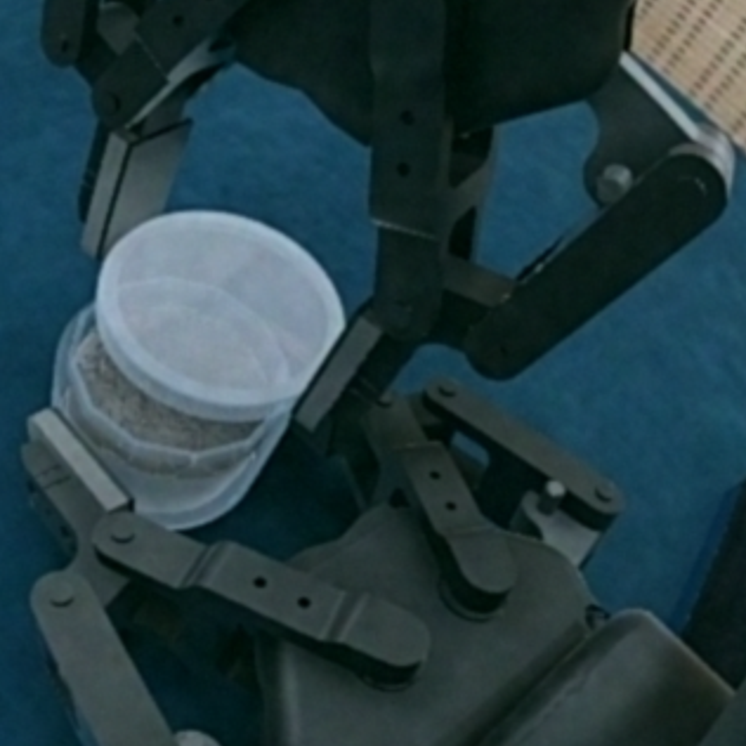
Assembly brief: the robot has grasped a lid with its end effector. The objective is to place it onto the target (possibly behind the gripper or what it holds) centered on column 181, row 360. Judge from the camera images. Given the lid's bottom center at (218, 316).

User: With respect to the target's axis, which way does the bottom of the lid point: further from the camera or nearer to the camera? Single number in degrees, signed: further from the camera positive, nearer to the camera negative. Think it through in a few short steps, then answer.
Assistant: Bottom at (218, 316)
10 mm back along its center line: (228, 290)
If it were straight, that would be at (229, 289)
The difference has a component of 0.8 px nearer to the camera
At about 3.02 px/mm, that's 0.8 / 3.02 = 0.3 mm
Its upper end leans asin(0.3 / 10) = 2° that way, so its bottom points further from the camera
So: 2

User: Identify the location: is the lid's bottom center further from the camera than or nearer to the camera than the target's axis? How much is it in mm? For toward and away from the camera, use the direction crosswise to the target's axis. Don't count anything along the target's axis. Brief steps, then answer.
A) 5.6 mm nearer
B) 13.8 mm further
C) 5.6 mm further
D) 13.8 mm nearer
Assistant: Bottom at (218, 316), target at (181, 360)
Gap along the axis ≈ 3.8 mm
Pushed straight on, it lands at (215, 326)
Its miss has a component of 43.3 px further from the camera
Scale that way ≈ 3.14 px/mm
Offset = 43.3 / 3.14 = 13.8 mm
So: B

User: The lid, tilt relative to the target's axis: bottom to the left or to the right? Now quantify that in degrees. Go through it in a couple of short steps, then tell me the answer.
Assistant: Bottom at (218, 316)
10 mm back along its center line: (228, 290)
If it were straight, that would be at (229, 289)
The difference has a component of 0.2 px to the left
At about 4.27 px/mm, that's 0.2 / 4.27 = 0.0 mm
Its upper end leans asin(0.0 / 10) = 0° that way
So: 0°
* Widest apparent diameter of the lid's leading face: 244 px
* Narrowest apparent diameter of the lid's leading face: 184 px
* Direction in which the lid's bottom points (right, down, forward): [-0.26, 0.42, 0.87]
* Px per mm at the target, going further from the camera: 3.3
